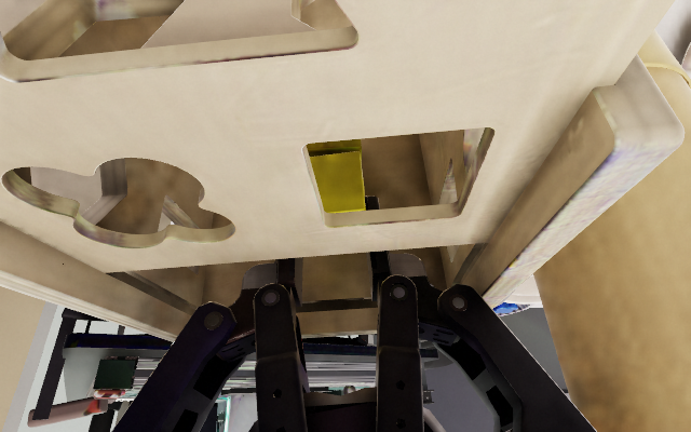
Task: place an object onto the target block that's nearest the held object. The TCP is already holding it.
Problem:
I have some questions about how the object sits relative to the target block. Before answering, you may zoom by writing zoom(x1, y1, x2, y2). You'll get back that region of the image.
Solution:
zoom(240, 100, 390, 250)
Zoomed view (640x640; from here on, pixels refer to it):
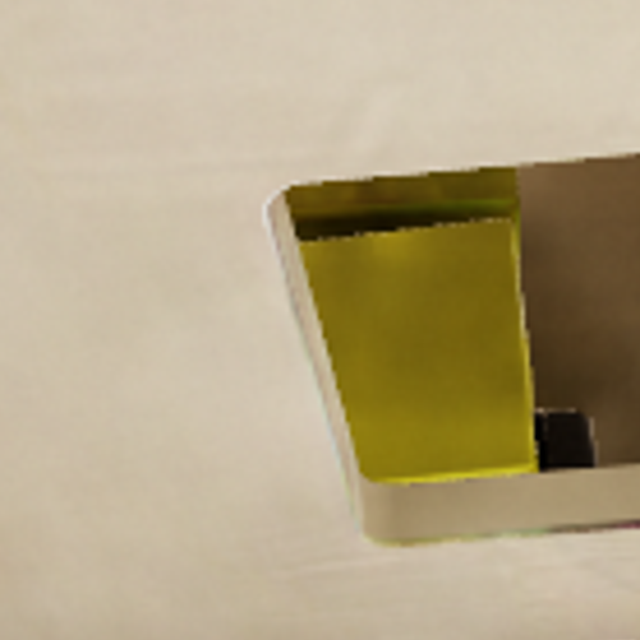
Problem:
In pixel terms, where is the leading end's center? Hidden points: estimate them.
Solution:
(382, 318)
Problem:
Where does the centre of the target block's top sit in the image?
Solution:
(383, 296)
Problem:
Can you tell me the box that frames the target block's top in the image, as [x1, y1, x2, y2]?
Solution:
[230, 204, 522, 375]
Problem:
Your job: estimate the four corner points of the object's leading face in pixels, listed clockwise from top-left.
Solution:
(209, 250), (511, 213), (532, 377), (274, 406)
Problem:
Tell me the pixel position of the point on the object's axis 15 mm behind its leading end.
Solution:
(388, 443)
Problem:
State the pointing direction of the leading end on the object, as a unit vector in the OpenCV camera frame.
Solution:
[-0.06, -0.88, 0.48]
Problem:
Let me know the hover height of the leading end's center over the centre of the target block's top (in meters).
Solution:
0.006 m
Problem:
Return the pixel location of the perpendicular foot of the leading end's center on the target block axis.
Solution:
(385, 340)
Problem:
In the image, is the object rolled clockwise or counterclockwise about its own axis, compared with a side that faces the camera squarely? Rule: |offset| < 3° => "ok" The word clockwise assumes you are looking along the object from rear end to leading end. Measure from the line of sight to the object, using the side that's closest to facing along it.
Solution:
Counterclockwise
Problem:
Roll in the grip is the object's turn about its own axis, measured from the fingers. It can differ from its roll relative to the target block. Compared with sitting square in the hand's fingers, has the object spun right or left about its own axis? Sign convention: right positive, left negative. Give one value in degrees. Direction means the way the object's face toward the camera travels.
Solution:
-6
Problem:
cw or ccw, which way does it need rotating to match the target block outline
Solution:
cw
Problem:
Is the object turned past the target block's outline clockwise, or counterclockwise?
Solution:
counterclockwise
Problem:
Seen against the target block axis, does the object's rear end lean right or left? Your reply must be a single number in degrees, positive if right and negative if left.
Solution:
1
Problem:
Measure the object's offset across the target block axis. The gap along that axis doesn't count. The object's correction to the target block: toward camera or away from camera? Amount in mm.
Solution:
Away from camera, 4 mm.
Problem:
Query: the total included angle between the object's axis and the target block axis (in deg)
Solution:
1°
